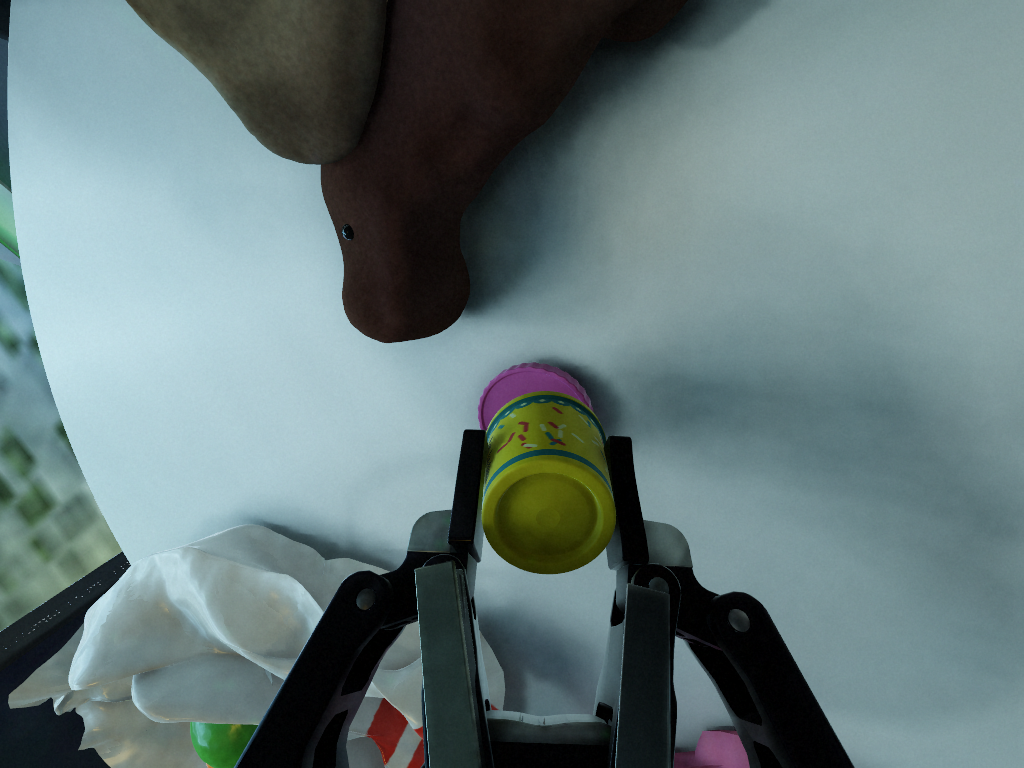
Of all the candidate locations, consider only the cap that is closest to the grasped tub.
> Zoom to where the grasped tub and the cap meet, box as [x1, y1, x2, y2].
[430, 300, 740, 610]
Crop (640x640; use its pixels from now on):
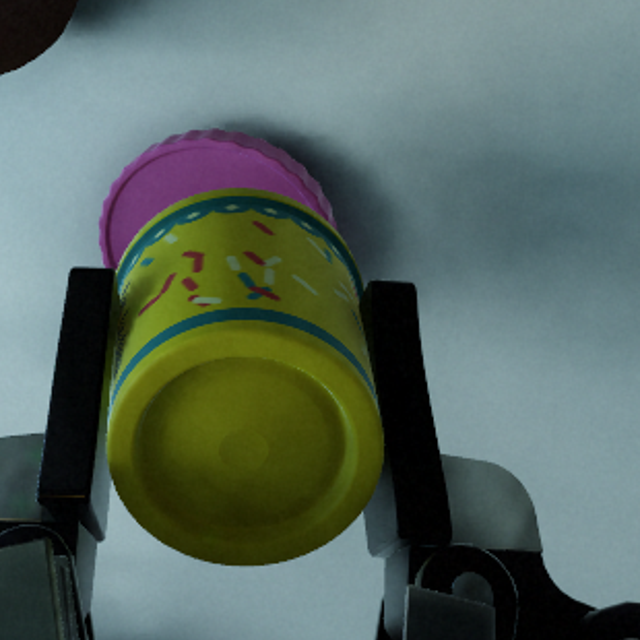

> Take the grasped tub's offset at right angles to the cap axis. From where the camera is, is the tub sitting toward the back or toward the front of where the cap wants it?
front

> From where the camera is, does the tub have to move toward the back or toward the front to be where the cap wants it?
back

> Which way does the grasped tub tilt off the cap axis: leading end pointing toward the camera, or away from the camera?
Away
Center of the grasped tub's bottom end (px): (235, 303)
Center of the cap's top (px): (213, 249)
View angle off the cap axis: 32 degrees
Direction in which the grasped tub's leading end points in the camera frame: [0.05, -0.28, 0.96]
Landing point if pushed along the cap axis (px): (258, 248)
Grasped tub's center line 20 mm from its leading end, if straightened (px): (210, 367)
